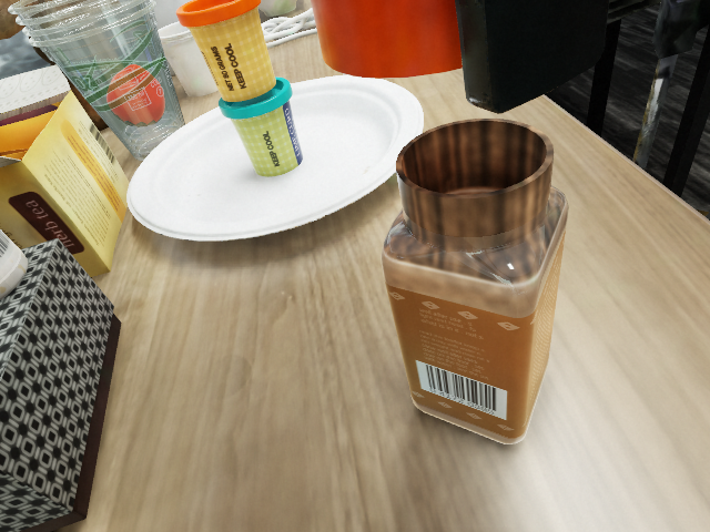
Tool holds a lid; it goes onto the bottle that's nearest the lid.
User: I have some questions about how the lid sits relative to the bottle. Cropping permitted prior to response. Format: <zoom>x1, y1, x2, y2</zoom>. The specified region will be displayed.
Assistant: <zoom>310, 0, 640, 330</zoom>
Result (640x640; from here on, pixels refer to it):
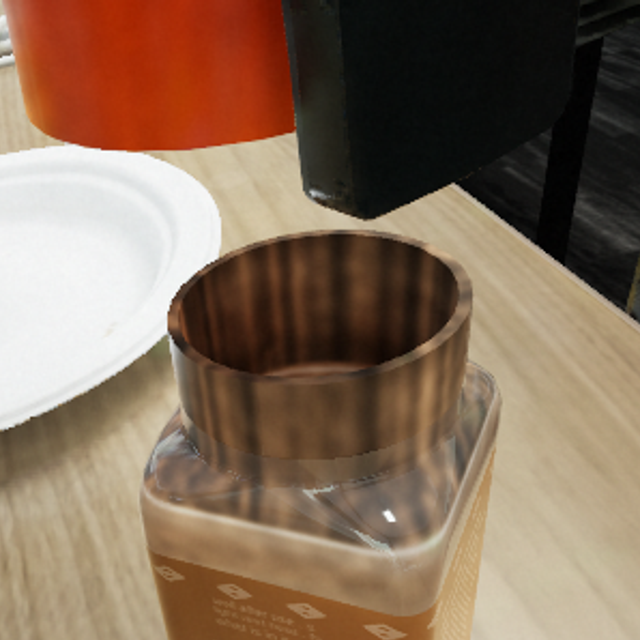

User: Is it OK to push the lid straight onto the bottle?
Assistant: No. Shift the lid 6.6 mm right and 4.1 mm farther from the camera. Then guide it straight on.

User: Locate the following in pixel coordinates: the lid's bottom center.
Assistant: (238, 61)

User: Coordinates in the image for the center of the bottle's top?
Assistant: (312, 298)

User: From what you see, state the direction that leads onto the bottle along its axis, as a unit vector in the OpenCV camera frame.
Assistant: [0.20, 0.72, 0.66]

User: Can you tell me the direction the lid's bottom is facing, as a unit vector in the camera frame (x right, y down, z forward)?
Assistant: [0.20, 0.72, 0.66]

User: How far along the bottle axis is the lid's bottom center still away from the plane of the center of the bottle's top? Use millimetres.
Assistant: 30.4 mm

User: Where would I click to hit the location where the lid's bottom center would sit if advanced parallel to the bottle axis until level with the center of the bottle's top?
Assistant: (259, 321)

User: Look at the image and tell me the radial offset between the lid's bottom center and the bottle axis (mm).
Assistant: 7.8 mm
